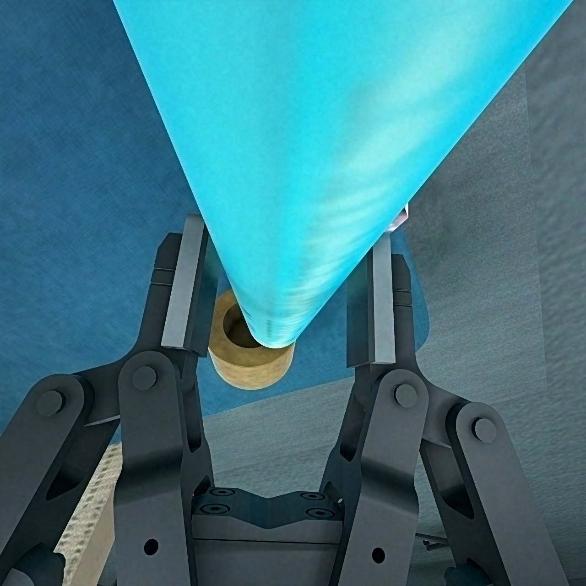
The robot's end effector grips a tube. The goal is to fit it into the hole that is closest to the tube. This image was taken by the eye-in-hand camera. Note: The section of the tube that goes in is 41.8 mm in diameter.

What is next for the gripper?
Tilt the tube's tail end 20° to the far side, pivoting on its leading end. Move the tube 19.1 mm left and 5.5 mm to the far side. Then push it straight in.

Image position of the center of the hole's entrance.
(251,322)

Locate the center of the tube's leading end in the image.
(275,321)

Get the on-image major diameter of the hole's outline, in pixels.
56 px

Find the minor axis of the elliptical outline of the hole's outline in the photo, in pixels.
49 px

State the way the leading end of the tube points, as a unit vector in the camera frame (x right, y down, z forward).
[-0.08, 0.25, 0.97]

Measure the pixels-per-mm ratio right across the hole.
1.3

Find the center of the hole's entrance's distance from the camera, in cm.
25.5 cm

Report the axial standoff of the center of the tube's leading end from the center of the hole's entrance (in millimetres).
11.3 mm

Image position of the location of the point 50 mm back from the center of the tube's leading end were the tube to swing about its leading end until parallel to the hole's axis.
(278,282)

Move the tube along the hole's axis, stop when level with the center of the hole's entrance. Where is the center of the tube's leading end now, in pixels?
(275,328)
